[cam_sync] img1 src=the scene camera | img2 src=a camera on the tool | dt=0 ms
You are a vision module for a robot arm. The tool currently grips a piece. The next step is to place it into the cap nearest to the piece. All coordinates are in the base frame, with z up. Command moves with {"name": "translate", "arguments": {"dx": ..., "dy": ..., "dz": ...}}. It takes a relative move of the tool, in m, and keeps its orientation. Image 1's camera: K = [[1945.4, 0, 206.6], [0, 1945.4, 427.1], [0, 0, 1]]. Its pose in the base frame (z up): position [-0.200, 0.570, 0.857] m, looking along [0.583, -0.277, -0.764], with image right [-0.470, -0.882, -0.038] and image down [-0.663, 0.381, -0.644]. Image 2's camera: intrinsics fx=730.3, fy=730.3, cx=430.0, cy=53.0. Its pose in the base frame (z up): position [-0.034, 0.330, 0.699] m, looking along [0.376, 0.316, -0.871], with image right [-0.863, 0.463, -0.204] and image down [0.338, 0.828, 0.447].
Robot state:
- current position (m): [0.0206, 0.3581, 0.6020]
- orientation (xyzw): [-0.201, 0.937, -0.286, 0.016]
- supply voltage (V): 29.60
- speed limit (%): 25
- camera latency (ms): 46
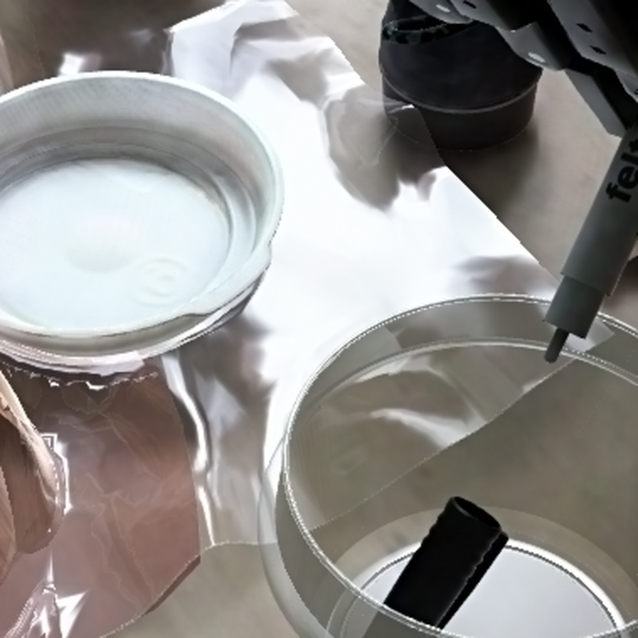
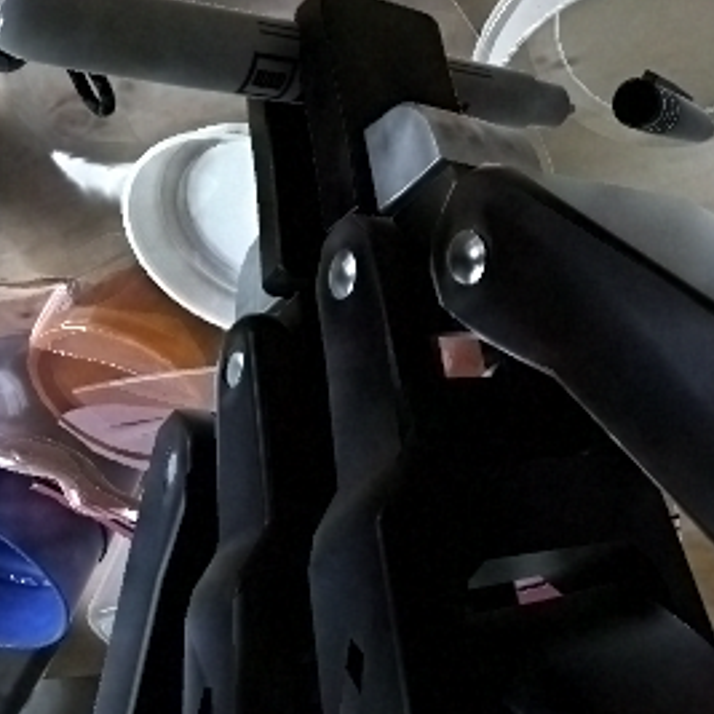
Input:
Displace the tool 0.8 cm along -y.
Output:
{"name": "translate", "arguments": {"dx": 0.0000, "dy": -0.0080, "dz": 0.0000}}
